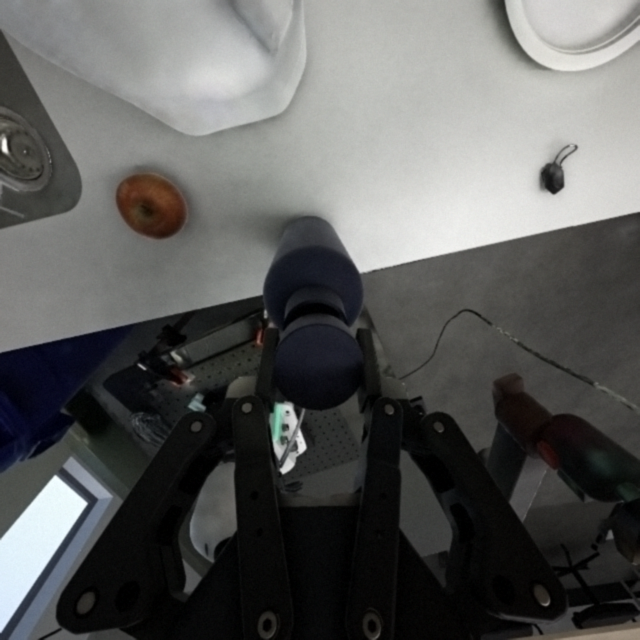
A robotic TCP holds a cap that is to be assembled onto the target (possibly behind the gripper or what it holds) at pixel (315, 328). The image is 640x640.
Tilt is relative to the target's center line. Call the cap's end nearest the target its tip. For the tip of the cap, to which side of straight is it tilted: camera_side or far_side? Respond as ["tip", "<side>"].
["tip", "far_side"]
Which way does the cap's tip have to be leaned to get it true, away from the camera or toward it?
Toward
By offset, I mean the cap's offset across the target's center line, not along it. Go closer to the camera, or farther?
Closer.
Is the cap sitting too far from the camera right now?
Yes
